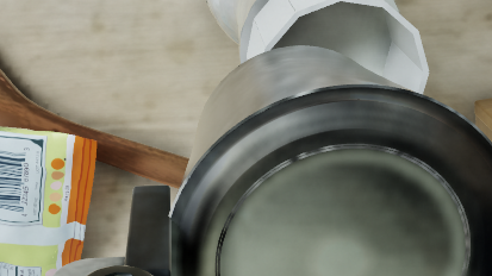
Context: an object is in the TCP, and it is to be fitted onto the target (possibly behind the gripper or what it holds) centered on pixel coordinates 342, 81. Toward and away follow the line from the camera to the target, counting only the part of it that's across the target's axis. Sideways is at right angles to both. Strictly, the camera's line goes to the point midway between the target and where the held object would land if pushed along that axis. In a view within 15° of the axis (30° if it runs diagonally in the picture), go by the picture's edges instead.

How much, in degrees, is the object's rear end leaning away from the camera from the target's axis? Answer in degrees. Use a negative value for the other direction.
+1
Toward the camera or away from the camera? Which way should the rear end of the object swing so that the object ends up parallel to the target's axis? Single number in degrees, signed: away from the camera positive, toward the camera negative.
-1
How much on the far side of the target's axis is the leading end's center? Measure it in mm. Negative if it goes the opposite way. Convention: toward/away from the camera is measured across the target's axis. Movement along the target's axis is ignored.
+4.2
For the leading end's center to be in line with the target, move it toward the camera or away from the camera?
toward
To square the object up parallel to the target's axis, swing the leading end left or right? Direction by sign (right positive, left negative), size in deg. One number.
+1
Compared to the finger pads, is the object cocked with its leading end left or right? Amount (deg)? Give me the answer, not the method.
0°
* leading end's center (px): (292, 142)
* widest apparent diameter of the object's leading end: 200 px
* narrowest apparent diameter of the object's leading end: 181 px
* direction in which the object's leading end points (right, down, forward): [0.01, -0.43, 0.90]
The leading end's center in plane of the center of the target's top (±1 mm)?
no
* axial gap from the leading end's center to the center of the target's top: 12.1 mm
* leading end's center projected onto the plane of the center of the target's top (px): (286, 126)
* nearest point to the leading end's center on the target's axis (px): (351, 95)
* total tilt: 1°
